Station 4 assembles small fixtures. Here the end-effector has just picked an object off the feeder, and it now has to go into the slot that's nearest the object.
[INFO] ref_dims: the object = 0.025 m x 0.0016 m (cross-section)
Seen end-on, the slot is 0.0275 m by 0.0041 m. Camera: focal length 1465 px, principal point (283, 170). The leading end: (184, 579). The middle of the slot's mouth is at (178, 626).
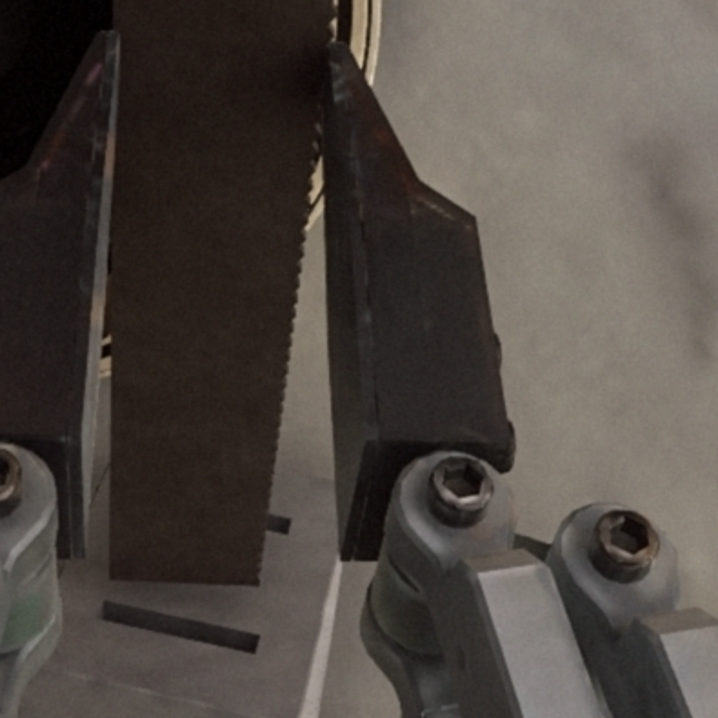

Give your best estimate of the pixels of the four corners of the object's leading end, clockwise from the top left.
(109, 571), (259, 578), (259, 586), (109, 580)

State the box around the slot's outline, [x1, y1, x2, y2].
[95, 599, 260, 654]

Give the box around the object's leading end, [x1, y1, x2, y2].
[109, 571, 259, 586]

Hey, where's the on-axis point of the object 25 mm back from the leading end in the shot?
(190, 492)

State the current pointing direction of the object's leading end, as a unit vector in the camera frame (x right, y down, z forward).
[-0.09, 0.73, 0.68]

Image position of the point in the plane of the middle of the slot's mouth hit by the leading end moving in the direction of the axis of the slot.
(182, 611)

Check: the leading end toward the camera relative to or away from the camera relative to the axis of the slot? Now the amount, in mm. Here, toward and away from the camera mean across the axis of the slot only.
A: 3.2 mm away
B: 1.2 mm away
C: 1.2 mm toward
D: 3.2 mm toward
A

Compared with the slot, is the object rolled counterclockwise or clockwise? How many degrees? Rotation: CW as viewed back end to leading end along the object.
13° counterclockwise

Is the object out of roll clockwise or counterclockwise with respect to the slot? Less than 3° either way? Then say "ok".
Counterclockwise

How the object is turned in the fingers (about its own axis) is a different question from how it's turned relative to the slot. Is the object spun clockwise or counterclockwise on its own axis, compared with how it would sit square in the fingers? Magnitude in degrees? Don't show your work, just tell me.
1° clockwise

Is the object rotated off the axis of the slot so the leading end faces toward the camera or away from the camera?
Away

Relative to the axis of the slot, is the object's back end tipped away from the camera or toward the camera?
Toward

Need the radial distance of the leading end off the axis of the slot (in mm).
3.3
